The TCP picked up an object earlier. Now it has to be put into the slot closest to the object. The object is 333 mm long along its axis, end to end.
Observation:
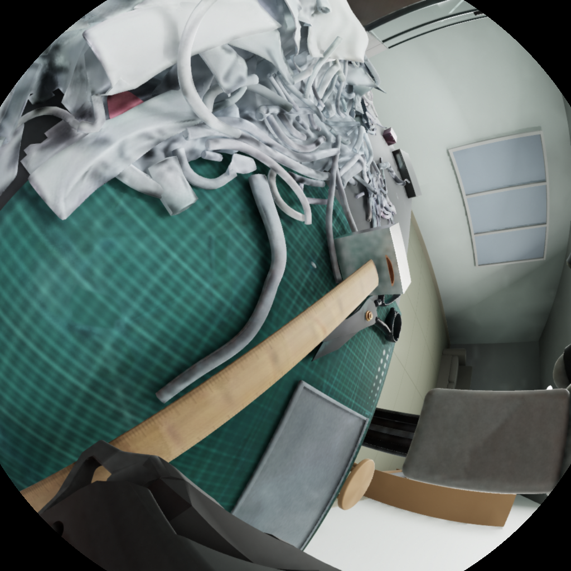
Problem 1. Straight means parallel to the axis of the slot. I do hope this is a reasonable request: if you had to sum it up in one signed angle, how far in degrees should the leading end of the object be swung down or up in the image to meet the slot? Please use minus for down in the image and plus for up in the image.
-3°
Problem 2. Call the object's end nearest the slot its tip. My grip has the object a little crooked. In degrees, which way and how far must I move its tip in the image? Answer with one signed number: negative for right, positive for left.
2°
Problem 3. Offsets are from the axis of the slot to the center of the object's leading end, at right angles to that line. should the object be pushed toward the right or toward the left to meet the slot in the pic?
toward the right
